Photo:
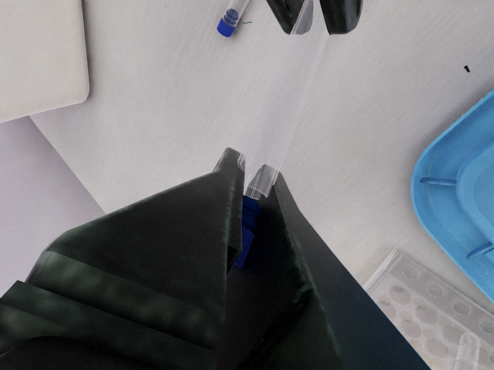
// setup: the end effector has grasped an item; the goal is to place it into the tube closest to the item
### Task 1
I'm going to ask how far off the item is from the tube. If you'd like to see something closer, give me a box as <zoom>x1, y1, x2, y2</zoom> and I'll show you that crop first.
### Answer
<zoom>210, 140, 310, 240</zoom>
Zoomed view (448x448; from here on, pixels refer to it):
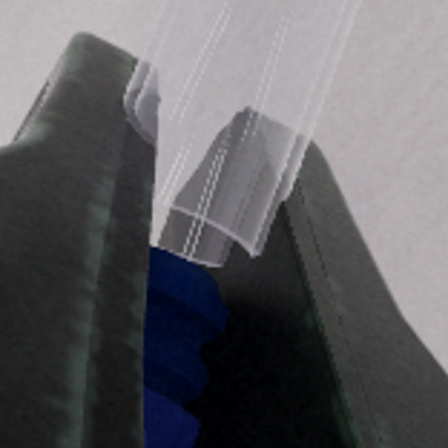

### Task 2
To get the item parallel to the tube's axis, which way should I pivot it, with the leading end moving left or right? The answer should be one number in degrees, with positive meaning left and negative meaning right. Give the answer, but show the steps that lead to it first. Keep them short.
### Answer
Leading end at (162, 269)
10 mm back along its center line: (104, 416)
If it were straight, that would be at (103, 419)
The difference has a component of 0.2 px right
At about 16.52 px/mm, that's 0.2 / 16.52 = 0.0 mm
Its tail end leans asin(0.0 / 10) = 0° that way
So: 0

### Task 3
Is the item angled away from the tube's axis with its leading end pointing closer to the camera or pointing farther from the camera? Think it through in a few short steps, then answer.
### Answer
If it were straight, the item would be seen about 77° from end-on
It's seen about 72° from end-on
Its tail end leans 77 - 72 = 5° closer to the camera, so its leading end points farther from the camera
So: Farther

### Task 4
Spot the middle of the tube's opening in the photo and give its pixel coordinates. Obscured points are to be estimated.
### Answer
(172, 230)

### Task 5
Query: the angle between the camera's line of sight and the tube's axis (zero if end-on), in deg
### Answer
76

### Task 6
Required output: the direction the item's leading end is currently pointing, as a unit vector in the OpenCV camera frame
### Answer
[0.34, -0.87, 0.35]

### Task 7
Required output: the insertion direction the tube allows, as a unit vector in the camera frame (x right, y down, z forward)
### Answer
[0.35, -0.90, 0.26]

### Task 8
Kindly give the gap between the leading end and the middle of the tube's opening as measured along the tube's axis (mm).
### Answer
2.2

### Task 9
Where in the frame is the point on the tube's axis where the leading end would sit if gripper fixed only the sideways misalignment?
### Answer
(160, 262)
